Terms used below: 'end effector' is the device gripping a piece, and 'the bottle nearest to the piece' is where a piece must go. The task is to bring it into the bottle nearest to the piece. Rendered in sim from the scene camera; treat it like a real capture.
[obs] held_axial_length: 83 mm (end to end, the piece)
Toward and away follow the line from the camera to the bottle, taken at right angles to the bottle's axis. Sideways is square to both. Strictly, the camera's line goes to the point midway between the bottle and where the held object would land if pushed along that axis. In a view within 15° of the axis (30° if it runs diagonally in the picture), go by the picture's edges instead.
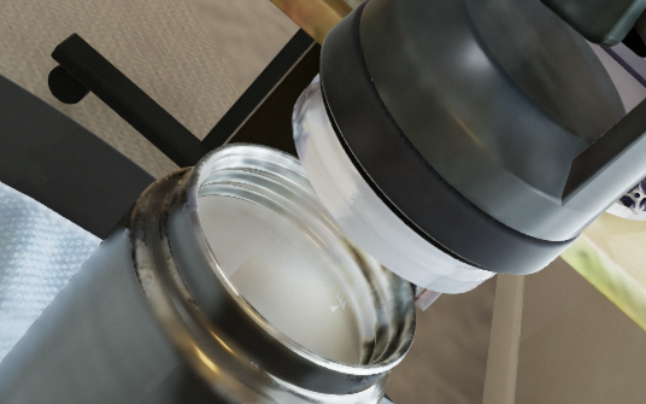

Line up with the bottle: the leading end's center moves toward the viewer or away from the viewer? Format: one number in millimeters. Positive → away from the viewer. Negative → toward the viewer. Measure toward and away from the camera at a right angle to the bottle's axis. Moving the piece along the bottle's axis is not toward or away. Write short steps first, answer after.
Leading end at [394, 182], bottle at [310, 250]
Gap along the axis ≈ 24.3 mm
Pushed straight in, it lands at [336, 238]
Its miss has a component of 27.6 px away from the viewer
Scale that way ≈ 1.97 px/mm
Offset = 27.6 / 1.97 = 14.0 mm
Answer: -14.0
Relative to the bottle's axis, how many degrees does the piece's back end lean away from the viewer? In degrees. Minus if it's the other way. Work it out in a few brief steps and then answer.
Leading end at [394, 182]
50 mm back along its center line: [538, 59]
If it were straight, that would be at [534, 50]
The difference has a component of 2.4 px toward the viewer
At about 1.33 px/mm, that's 2.4 / 1.33 = 1.8 mm
Its back end leans asin(1.8 / 50) = 2° that way, so its leading end points away from the viewer
Answer: -2
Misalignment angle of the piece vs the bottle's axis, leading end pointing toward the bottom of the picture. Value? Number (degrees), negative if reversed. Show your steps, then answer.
Leading end at [394, 182]
50 mm back along its center line: [538, 59]
If it were straight, that would be at [534, 50]
The difference has a component of 9.2 px toward the bottom of the picture
At about 4.3 px/mm, that's 9.2 / 4.3 = 2.1 mm
Its back end leans asin(2.1 / 50) = 2° that way, so its leading end points toward the top of the picture
Answer: -2
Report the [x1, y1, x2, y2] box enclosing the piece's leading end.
[292, 81, 489, 294]
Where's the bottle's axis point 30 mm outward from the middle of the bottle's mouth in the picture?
[384, 178]
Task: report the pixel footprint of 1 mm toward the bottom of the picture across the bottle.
3.8
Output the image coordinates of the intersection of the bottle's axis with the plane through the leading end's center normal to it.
[369, 193]
